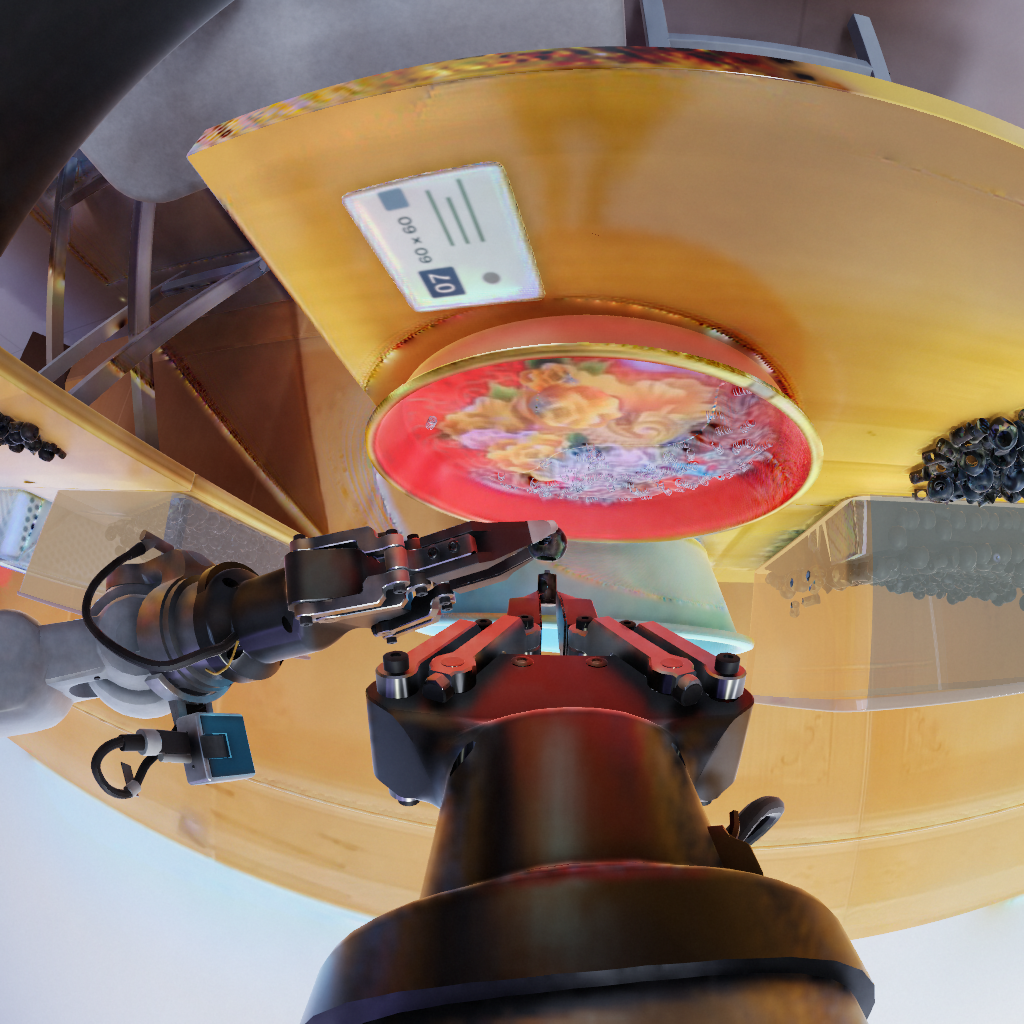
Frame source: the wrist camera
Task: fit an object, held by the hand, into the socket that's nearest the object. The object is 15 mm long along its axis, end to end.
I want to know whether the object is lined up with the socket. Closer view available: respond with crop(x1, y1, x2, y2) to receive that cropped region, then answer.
crop(480, 520, 580, 620)
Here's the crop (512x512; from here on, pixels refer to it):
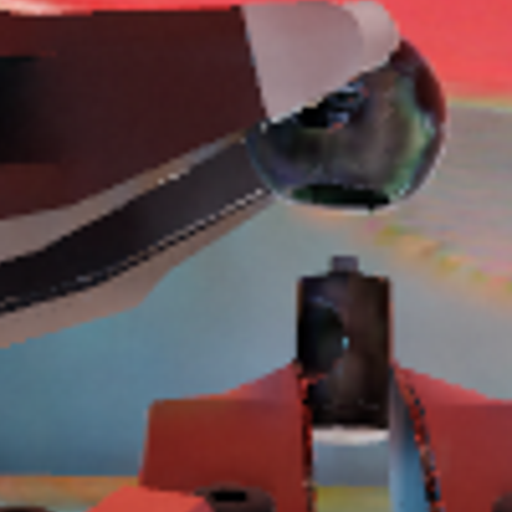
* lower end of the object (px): (344, 258)
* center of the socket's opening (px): (339, 196)
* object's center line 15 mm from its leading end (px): (343, 431)
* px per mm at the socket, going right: 11.4
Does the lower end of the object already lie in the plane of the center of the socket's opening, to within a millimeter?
no
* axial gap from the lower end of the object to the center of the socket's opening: 6.3 mm
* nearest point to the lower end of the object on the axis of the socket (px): (334, 267)
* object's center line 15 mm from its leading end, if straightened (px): (331, 431)
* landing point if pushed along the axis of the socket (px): (349, 186)
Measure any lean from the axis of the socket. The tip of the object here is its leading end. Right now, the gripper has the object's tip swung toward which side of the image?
Left
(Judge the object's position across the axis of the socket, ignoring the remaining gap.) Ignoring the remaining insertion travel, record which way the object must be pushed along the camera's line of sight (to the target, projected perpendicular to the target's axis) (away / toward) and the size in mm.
Away, 4.2 mm
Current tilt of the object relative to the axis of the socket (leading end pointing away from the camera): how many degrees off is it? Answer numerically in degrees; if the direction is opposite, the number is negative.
0
